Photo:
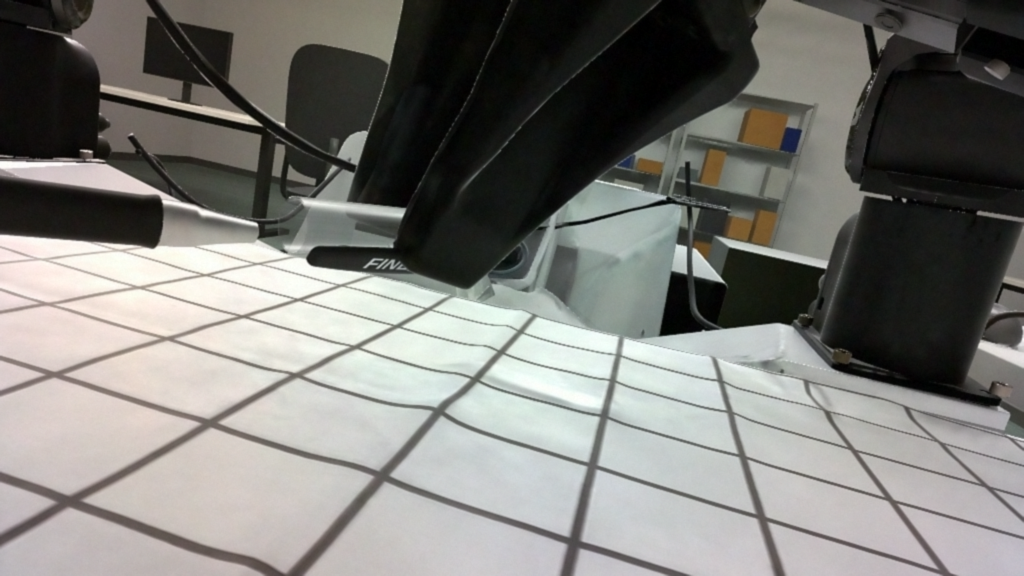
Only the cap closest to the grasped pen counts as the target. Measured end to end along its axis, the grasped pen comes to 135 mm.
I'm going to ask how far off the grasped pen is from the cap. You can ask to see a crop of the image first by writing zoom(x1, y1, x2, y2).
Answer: zoom(90, 90, 420, 420)
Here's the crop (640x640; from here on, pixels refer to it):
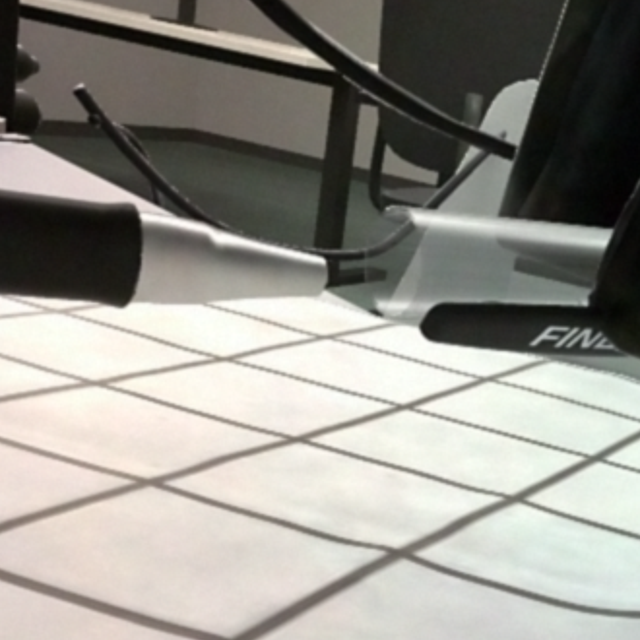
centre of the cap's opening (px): (392, 262)
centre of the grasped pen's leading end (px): (323, 276)
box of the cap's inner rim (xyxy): [366, 210, 421, 314]
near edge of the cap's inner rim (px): (421, 263)
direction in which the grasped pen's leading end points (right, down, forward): [0.77, 0.05, 0.64]
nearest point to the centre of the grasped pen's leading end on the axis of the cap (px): (368, 260)
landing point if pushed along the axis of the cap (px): (346, 278)
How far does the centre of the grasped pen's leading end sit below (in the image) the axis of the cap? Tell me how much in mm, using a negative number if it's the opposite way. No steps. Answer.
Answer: 1.6
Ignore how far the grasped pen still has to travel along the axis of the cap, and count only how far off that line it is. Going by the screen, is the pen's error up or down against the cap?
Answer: The error is down on the screen.
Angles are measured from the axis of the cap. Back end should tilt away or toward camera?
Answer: toward
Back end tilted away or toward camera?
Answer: away
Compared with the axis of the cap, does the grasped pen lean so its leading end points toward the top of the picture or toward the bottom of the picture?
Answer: down
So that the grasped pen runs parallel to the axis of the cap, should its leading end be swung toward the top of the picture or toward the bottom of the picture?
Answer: up
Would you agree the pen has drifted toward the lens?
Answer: No
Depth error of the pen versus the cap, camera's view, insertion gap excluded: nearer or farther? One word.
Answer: farther
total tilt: 10 deg
